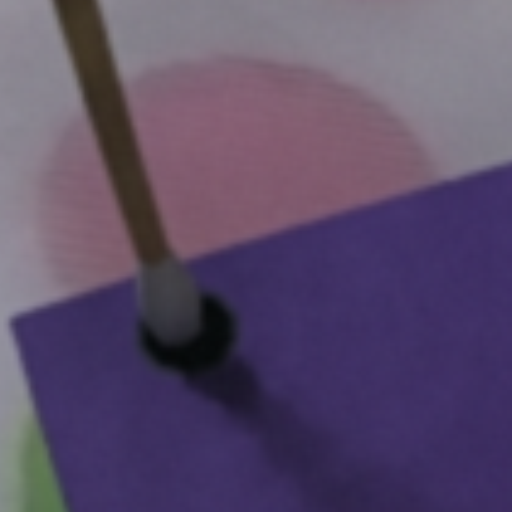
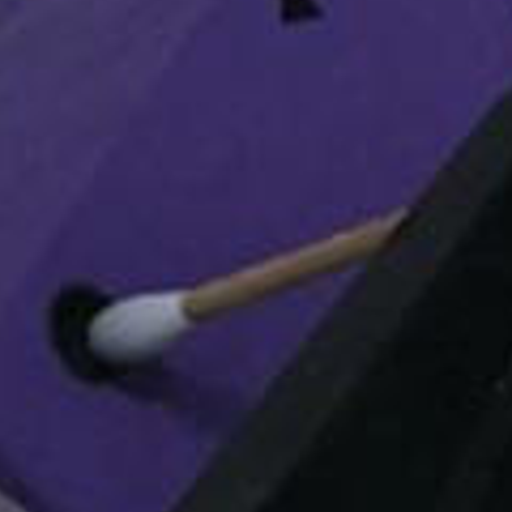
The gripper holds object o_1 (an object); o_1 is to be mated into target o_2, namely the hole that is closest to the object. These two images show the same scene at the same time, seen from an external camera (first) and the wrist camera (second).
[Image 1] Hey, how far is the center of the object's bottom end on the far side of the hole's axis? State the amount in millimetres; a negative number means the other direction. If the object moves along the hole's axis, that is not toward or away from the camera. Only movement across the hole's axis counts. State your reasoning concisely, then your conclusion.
Image 1: leading end at (181, 335), hole at (187, 331)
Image 2: leading end at (97, 343), hole at (90, 334)
Let g be the gap along the axis, d the offset away from image 1's camera, and s the offset to the right in image 1
s ≈ -0.5 mm
In image 1 it looks -0.2 mm out along the axis: 0.57 g + 0.82 d = -0.2
In image 2 it looks 0.2 mm out along the axis: 0.72 g - 0.19 d + 0.66 s = 0.2
Solving: g = 0.6 mm, d = -0.6 mm
Answer: -0.6
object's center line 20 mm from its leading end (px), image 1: (117, 143)
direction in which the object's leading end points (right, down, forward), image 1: [-0.03, 0.54, 0.84]
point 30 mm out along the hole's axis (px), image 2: (432, 187)
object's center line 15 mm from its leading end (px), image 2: (249, 287)
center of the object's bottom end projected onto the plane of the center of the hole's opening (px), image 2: (91, 345)
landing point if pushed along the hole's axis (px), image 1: (182, 339)
